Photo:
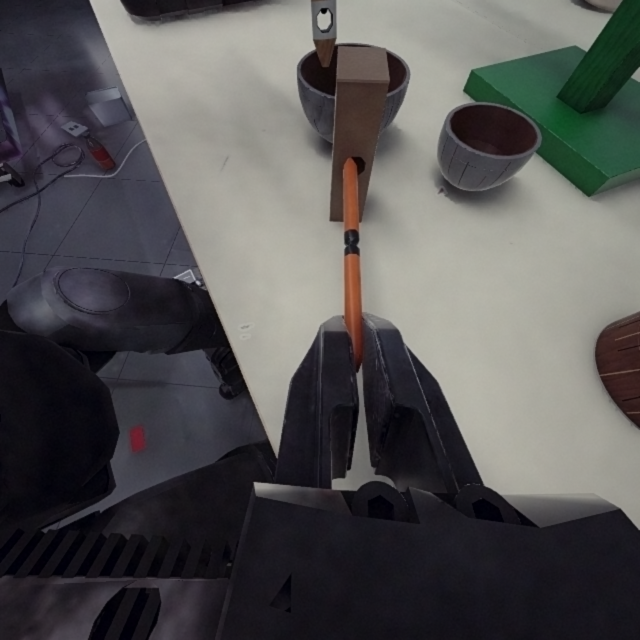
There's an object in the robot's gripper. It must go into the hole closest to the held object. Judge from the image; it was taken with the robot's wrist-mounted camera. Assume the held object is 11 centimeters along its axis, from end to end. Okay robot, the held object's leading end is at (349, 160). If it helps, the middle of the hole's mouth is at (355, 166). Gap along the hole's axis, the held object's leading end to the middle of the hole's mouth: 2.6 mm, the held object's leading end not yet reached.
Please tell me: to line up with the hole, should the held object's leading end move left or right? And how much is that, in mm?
right, 2.7 mm
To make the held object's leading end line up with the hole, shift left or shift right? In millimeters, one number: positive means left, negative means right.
-2.7
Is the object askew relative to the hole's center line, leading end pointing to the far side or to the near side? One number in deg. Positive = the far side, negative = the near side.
-1
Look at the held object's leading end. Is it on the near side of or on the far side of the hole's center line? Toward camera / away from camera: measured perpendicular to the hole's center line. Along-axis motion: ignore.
near side
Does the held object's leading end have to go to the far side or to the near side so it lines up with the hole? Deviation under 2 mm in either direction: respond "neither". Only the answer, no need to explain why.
far side
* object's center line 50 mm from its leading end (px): (351, 237)
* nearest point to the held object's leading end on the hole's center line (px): (355, 169)
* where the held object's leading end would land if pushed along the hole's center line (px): (349, 156)
